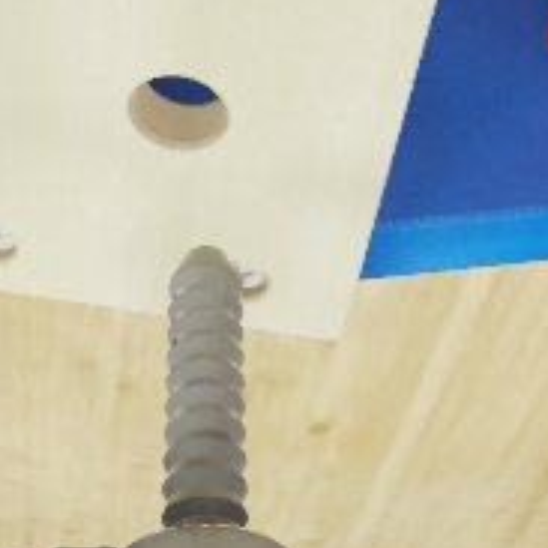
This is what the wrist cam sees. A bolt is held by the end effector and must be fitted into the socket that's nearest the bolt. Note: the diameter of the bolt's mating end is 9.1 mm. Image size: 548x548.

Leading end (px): (205, 260)
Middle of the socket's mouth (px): (178, 114)
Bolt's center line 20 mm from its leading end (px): (205, 394)
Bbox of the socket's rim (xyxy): [130, 78, 225, 148]
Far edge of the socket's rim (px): (172, 147)
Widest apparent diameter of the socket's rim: 95 px
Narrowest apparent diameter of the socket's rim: 68 px
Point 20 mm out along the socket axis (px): (152, 231)
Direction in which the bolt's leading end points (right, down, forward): [-0.04, -0.72, 0.69]
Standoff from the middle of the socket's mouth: 1.6 cm
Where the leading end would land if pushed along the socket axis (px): (221, 171)

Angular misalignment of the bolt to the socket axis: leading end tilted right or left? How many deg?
7 deg left

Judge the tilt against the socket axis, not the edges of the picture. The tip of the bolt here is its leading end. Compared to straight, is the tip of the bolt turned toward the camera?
No

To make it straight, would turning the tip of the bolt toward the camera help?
Yes

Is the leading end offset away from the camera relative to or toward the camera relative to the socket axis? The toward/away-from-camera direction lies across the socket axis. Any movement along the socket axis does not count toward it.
Away

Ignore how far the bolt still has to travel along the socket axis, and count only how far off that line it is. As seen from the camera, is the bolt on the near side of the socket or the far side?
far
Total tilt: 8 deg
